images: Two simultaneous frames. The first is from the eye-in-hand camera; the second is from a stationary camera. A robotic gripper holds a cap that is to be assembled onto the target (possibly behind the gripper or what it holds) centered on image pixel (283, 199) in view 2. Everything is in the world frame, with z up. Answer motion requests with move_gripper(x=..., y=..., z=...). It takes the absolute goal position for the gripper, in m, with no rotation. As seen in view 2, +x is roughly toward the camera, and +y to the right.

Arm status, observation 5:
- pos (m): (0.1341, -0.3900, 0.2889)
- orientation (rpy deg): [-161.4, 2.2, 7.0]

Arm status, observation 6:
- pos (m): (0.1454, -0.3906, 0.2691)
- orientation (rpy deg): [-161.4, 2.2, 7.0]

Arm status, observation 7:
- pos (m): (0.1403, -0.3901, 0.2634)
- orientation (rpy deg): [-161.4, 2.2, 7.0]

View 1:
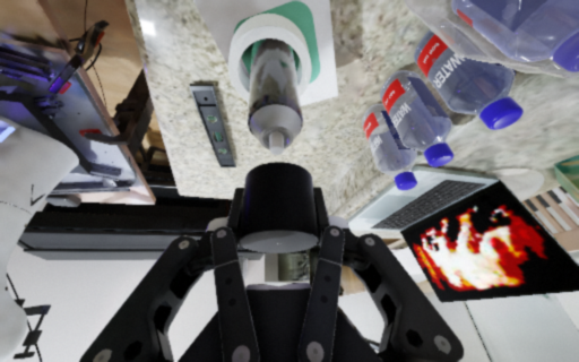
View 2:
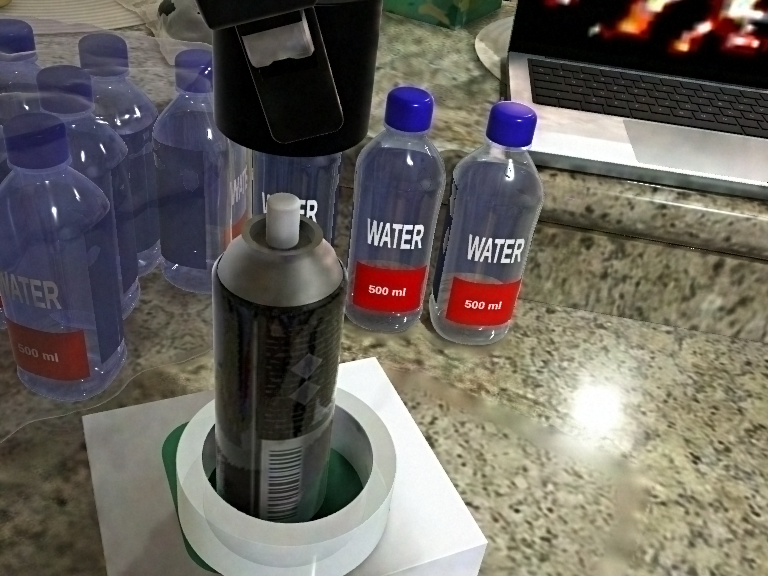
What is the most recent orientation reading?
[-161.4, 2.2, 7.0]

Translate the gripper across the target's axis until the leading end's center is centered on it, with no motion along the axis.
move_gripper(x=0.1413, y=-0.3917, z=0.2634)

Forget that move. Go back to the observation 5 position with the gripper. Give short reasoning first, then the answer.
Now at (0.1403, -0.3901, 0.2634)
Move by (-0.0062, 0.0001, 0.0255)
x: 0.1403 - 0.0062 = 0.1341
y: -0.3901 + 0.0001 = -0.3900
z: 0.2634 + 0.0255 = 0.2889
So: move_gripper(x=0.1341, y=-0.3900, z=0.2889)

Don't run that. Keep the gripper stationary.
move_gripper(x=0.1403, y=-0.3901, z=0.2634)
